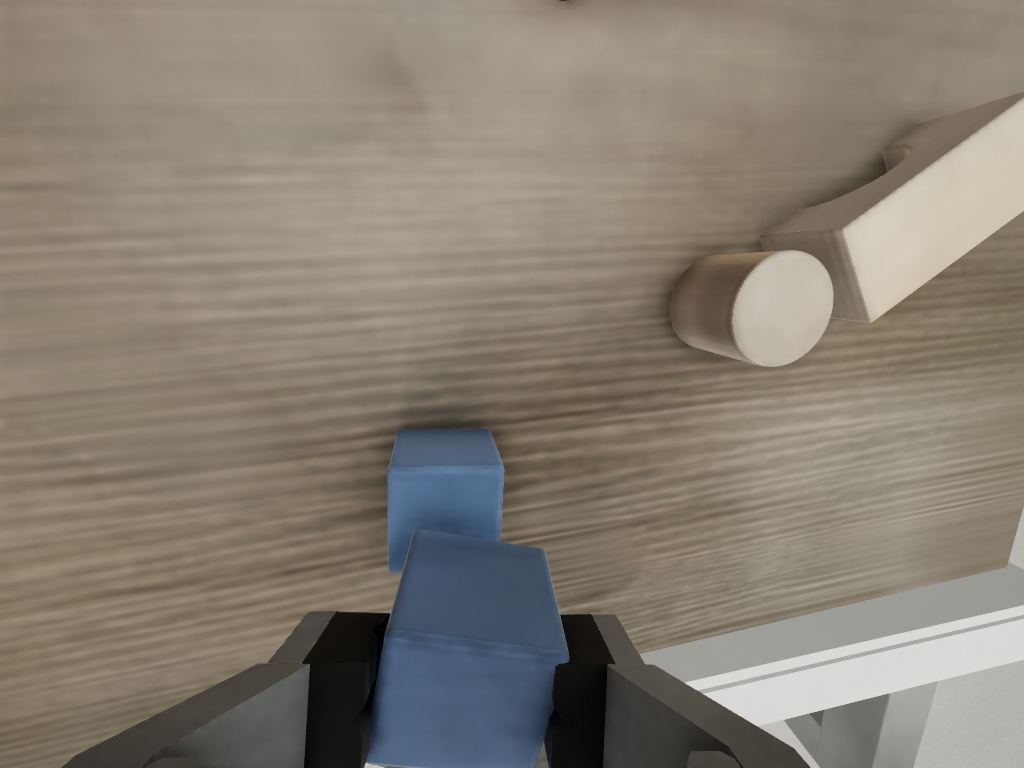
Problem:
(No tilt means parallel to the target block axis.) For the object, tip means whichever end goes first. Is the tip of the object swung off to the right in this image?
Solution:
Yes.

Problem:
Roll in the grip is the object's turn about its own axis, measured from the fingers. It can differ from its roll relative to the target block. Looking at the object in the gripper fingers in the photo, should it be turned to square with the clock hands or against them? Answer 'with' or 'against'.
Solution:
against

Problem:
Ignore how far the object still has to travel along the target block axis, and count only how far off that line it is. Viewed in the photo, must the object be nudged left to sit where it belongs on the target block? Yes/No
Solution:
Yes

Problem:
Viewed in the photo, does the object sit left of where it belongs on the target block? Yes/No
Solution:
No

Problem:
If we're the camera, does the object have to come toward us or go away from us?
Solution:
toward us

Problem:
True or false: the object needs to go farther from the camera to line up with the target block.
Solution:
False

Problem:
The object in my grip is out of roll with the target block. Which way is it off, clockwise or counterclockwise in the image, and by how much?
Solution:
Clockwise, by 9°.

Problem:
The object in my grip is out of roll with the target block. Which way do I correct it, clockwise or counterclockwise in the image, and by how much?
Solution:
Counterclockwise, by 9°.

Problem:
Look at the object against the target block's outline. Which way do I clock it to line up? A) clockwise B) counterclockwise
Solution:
B
